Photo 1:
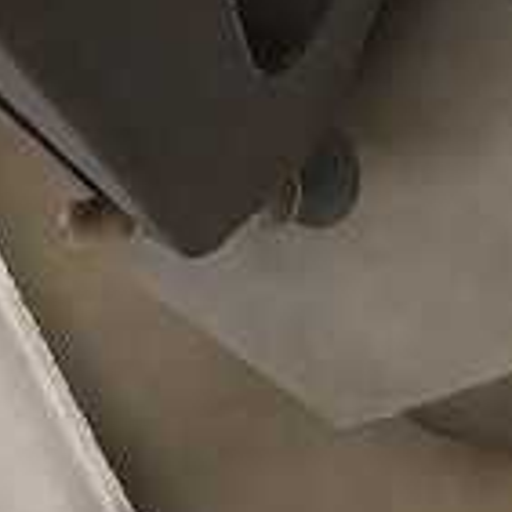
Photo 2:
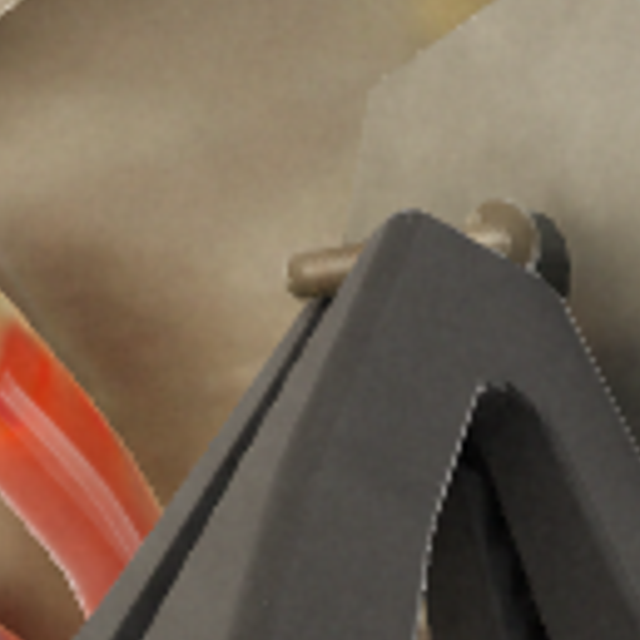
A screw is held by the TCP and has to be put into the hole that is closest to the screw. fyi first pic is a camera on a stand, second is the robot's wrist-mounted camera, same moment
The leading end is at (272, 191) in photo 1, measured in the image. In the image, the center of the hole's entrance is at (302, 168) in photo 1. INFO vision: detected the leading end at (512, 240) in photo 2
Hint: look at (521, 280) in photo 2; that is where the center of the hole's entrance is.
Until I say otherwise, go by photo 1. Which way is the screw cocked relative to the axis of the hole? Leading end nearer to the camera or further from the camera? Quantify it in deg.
further, 12°
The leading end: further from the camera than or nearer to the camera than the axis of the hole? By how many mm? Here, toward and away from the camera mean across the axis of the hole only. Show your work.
Photo 1: leading end at (272, 191), hole at (302, 168)
Photo 2: leading end at (512, 240), hole at (521, 280)
Let g be the gap along the axis, d the offset away from photo 1's camera, and s the offset downward in photo 1
s ≈ 0.2 mm
In photo 1 it looks 3.1 mm out along the axis: 0.62 g + 0.79 d = 3.1
In photo 2 it looks -2.9 mm across the axis (down is positive): -1.0 d - 0.03 s = -2.9
Solving: g = 1.3 mm, d = 2.9 mm
=> further, 2.9 mm
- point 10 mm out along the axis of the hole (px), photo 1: (231, 214)
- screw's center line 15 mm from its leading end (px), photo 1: (160, 209)
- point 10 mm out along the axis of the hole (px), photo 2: (418, 265)
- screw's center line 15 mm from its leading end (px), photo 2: (381, 262)
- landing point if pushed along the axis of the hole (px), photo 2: (525, 242)
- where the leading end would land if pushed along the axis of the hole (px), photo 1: (281, 185)
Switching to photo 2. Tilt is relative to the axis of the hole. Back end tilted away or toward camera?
toward
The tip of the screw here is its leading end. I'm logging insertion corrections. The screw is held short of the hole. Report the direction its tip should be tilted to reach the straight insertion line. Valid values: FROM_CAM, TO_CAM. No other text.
TO_CAM
